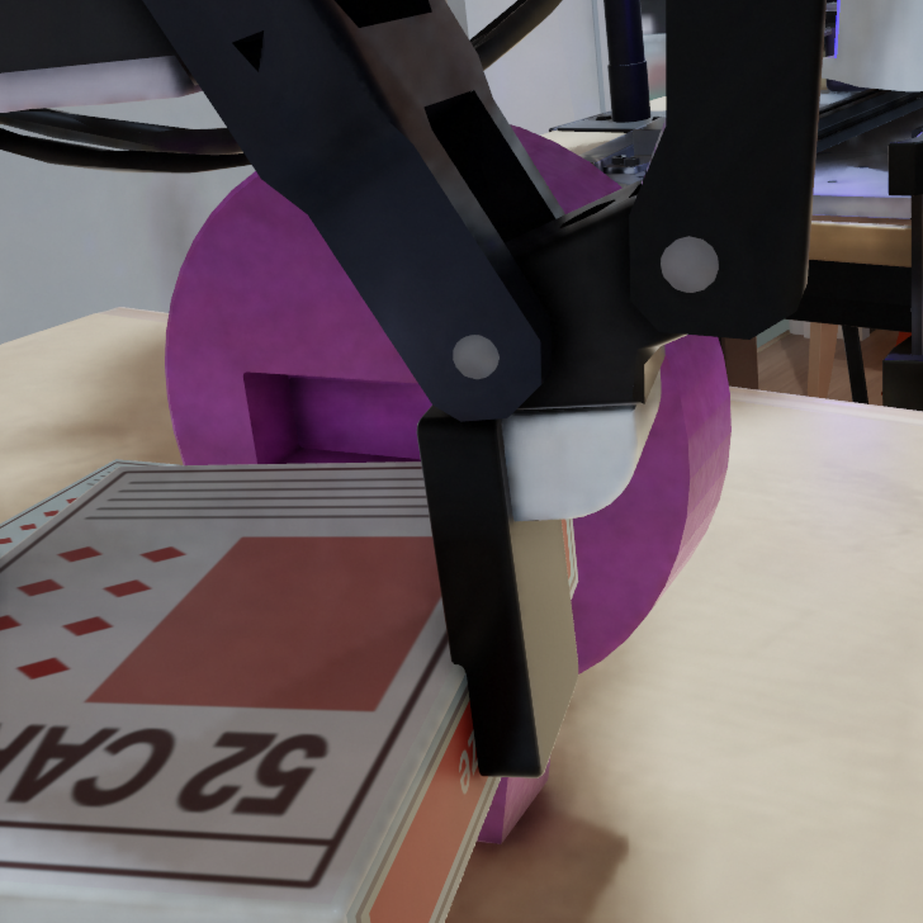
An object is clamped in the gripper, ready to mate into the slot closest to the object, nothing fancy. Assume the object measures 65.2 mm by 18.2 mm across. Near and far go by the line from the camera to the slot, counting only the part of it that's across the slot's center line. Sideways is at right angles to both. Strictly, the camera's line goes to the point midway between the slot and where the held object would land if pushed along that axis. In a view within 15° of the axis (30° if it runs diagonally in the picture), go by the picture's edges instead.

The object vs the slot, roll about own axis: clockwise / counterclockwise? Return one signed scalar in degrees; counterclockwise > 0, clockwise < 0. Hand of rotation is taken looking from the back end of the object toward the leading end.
+1
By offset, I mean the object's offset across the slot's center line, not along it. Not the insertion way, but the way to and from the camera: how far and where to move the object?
26.0 mm farther from the camera
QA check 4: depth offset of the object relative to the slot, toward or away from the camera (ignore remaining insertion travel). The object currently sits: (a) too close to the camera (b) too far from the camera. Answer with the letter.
a
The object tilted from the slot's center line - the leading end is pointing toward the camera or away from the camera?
away
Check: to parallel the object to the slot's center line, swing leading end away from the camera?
no
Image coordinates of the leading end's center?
(341, 522)
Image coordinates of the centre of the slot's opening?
(403, 436)
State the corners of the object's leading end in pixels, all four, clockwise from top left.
(116, 464), (568, 457), (580, 583), (140, 580)
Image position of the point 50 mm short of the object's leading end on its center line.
(185, 714)
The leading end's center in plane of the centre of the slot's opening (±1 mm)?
no
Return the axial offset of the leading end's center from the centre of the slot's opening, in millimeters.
56.9 mm
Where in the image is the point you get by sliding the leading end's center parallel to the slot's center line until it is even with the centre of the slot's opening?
(517, 387)
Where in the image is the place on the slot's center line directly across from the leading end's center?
(214, 573)
